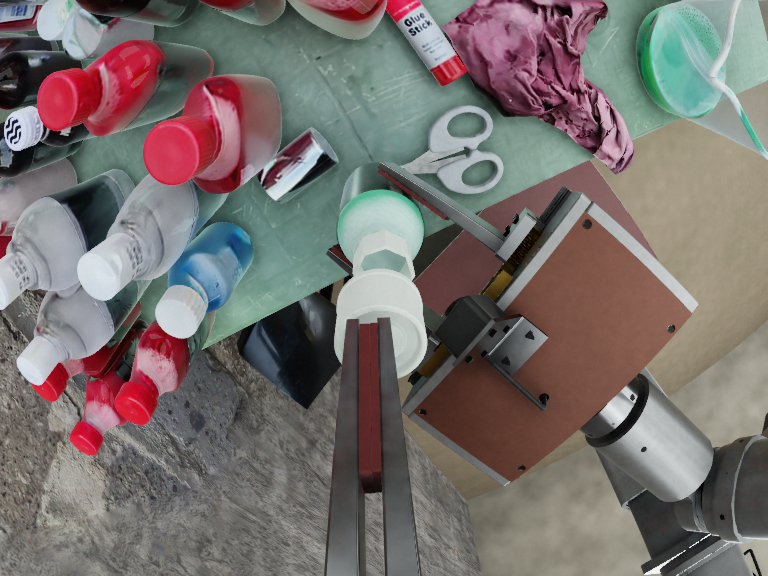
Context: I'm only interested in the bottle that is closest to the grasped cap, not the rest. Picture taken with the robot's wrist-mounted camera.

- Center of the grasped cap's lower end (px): x=379, y=305
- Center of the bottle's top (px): x=384, y=274
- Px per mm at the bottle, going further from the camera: 2.1
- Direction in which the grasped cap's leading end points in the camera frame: [-0.02, -0.45, 0.89]
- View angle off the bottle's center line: 29 degrees

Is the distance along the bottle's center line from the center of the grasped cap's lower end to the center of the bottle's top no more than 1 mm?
No
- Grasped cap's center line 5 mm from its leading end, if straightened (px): x=379, y=313
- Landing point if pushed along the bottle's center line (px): x=378, y=278

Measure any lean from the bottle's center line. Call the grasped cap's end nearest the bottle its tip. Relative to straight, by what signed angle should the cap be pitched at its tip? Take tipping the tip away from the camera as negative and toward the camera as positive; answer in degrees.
+4°

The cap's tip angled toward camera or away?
away

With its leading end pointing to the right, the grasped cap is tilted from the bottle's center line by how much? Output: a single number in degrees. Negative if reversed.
+1

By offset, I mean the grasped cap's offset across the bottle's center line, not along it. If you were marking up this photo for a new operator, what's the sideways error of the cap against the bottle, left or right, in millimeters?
Left, 3 mm

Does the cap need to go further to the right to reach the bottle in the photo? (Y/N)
Y

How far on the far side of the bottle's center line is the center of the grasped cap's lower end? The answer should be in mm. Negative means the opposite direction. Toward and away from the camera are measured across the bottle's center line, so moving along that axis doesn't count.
+2

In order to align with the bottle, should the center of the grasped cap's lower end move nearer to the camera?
Yes
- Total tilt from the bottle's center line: 4 degrees
